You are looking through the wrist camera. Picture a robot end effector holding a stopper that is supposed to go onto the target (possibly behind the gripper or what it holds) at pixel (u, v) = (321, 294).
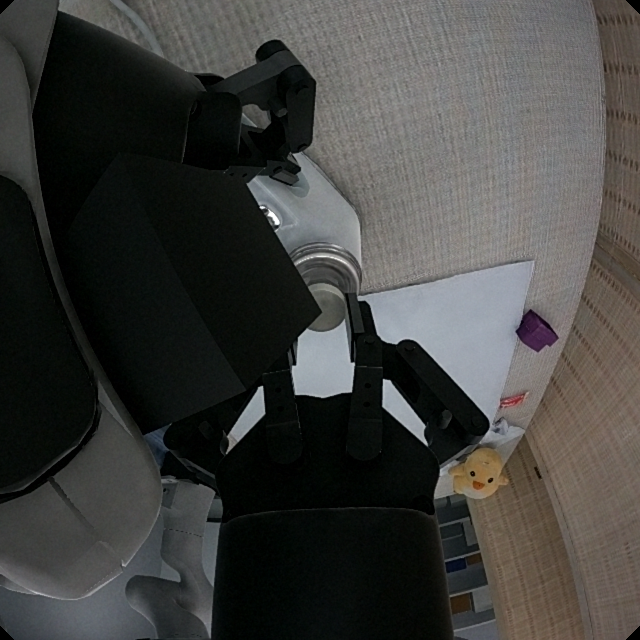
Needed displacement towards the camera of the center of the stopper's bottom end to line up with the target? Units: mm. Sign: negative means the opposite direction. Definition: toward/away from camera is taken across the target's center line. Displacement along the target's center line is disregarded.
+4

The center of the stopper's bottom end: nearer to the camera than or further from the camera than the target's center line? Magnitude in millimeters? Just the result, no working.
further, 4 mm

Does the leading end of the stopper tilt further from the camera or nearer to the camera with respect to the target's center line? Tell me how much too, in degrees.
further, 5.7°

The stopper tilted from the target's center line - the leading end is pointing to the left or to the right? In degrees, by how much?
right, 1.2°

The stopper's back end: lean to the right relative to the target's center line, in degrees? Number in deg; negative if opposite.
-1.2
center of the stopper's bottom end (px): (321, 304)
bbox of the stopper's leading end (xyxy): [296, 283, 345, 324]
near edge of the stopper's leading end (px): (319, 283)
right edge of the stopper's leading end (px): (345, 303)
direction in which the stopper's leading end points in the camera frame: [-0.01, -0.57, 0.82]
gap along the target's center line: 5 mm
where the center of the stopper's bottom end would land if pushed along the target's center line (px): (320, 299)
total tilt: 5.8°
